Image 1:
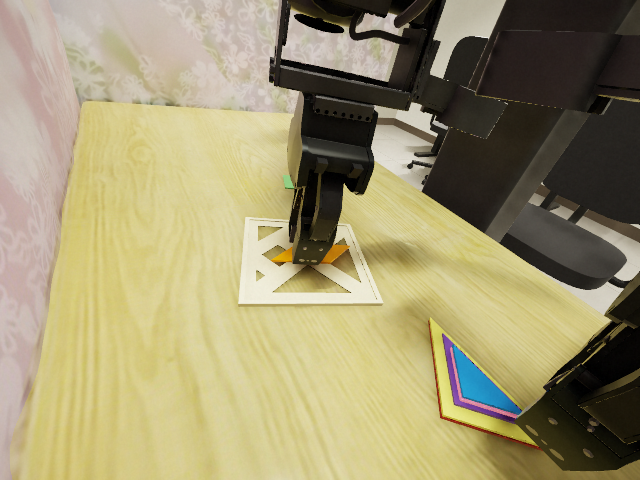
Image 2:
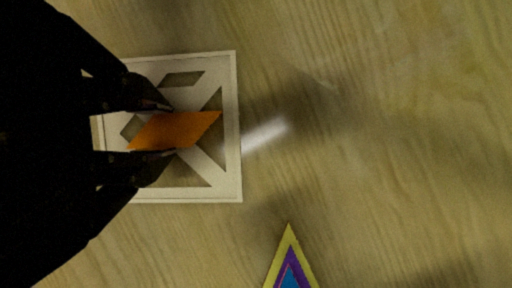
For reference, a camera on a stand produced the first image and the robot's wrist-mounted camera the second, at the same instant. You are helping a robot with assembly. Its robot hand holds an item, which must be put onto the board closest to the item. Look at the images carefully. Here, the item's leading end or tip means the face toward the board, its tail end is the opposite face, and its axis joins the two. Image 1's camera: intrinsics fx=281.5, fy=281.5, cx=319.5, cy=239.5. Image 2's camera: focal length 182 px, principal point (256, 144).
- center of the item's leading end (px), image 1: (313, 253)
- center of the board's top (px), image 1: (306, 256)
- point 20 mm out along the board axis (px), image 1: (309, 241)
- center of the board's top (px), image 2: (167, 131)
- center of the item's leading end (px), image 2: (173, 130)
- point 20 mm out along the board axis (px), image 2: (153, 132)
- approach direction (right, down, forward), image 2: [0.08, -0.09, 0.99]
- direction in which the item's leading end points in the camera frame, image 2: [0.08, -0.10, 0.99]
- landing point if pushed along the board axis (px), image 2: (175, 130)
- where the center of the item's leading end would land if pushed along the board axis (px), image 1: (313, 255)

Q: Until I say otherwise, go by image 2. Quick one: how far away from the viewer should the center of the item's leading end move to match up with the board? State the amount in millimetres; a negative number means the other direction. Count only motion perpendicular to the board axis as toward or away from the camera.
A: 7.6

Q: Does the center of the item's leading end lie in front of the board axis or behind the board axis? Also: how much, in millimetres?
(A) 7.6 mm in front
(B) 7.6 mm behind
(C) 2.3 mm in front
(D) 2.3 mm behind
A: A
